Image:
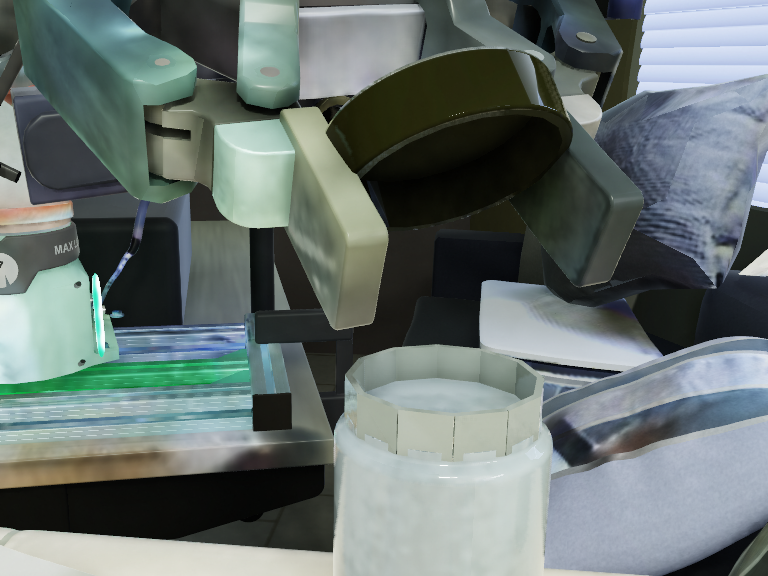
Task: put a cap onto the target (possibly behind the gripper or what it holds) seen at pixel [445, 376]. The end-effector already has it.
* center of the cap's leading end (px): (455, 177)
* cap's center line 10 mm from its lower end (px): (439, 129)
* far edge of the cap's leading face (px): (474, 215)
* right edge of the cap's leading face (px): (572, 142)
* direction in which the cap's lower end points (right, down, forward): [0.28, 0.91, -0.30]
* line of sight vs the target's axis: 69°
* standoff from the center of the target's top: 38 mm
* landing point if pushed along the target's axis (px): (447, 377)
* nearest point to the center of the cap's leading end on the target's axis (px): (453, 176)
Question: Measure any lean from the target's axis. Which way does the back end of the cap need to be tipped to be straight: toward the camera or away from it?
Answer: The back end needs to be tipped toward the camera.
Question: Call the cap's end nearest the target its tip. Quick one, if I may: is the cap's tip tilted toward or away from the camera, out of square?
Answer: Toward
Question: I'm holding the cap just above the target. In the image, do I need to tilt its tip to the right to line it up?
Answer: No
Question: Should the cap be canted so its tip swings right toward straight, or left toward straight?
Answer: Left
